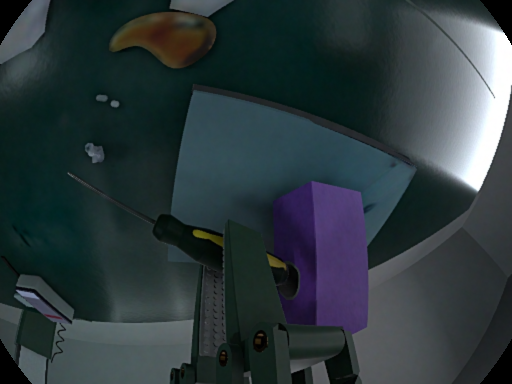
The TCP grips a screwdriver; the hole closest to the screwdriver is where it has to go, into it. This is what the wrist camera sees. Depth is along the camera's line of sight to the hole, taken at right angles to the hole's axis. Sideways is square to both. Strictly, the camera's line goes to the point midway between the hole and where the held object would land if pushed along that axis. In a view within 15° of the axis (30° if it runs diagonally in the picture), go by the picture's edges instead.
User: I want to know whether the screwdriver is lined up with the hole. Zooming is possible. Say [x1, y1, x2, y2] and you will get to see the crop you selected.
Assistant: [160, 160, 370, 370]
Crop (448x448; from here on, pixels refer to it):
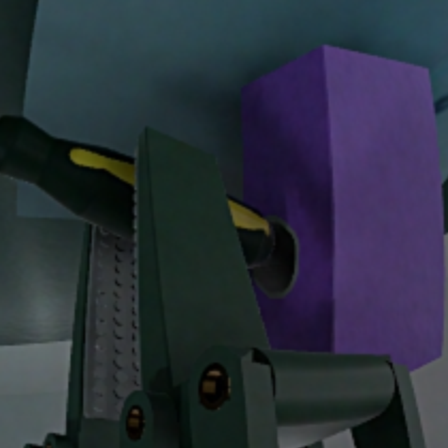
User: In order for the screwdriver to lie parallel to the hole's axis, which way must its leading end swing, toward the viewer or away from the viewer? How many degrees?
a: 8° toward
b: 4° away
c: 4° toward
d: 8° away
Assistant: a
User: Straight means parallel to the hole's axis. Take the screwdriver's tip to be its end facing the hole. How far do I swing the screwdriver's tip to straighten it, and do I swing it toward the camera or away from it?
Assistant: 8°, toward the camera
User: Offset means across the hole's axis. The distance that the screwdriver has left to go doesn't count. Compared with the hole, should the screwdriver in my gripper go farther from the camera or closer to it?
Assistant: It should go farther from the camera.
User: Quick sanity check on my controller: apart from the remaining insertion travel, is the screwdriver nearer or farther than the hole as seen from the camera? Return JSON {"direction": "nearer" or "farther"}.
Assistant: {"direction": "nearer"}
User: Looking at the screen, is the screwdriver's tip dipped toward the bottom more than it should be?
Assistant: Yes
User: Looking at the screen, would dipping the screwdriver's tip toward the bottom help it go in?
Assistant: No
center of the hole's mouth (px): x=272, y=257
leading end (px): x=263, y=246
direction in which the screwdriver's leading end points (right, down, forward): [0.81, 0.46, 0.36]
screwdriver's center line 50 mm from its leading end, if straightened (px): x=116, y=251
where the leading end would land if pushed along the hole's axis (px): x=282, y=244
